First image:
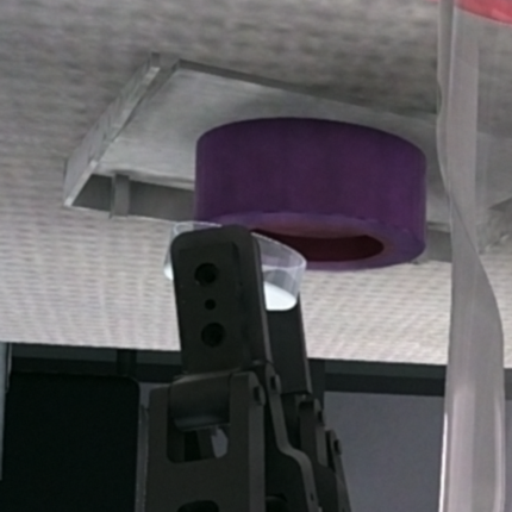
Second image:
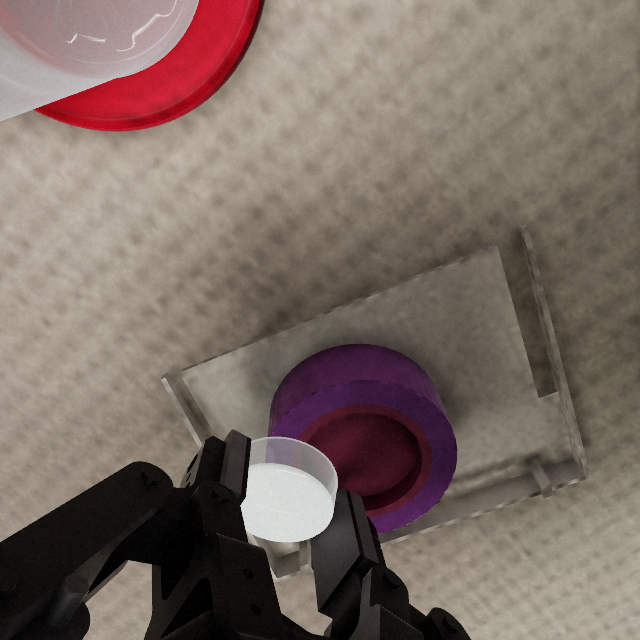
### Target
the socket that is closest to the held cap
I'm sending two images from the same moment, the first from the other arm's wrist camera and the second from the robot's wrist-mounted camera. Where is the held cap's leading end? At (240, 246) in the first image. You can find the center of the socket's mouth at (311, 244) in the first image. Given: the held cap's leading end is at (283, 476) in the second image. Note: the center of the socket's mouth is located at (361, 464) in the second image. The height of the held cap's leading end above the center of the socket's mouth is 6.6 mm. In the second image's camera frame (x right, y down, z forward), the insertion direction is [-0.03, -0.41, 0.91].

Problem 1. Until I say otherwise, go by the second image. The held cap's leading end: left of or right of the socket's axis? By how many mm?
left, 27.4 mm
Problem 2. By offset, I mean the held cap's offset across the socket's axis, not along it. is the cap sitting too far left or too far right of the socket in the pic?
too far left
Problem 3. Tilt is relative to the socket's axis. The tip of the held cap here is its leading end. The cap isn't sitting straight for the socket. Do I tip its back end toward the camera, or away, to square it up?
Toward
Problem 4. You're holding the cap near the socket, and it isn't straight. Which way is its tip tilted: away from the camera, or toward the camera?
toward
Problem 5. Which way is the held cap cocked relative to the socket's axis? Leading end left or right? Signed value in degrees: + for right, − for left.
9
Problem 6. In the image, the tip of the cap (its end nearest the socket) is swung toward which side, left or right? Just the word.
right
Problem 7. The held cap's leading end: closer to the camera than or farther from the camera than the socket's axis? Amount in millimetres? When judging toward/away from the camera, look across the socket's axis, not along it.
closer, 1.4 mm
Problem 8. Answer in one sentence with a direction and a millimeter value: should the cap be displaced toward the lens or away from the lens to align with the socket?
It should be displaced 1.4 mm away from the lens.
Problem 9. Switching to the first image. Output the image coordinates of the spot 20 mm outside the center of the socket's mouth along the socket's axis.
(310, 309)
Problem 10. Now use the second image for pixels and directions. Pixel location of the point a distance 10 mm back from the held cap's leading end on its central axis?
(278, 500)
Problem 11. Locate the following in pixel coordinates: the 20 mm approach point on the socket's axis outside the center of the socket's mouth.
(367, 503)
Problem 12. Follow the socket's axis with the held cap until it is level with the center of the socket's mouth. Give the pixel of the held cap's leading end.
(284, 464)
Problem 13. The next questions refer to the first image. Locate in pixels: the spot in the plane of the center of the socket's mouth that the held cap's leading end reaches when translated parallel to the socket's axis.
(240, 223)
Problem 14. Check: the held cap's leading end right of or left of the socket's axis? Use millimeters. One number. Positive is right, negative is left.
-20.1
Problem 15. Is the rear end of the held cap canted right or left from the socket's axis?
left
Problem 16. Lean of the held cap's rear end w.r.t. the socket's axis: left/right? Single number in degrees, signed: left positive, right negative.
12
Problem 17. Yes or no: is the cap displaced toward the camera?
Yes
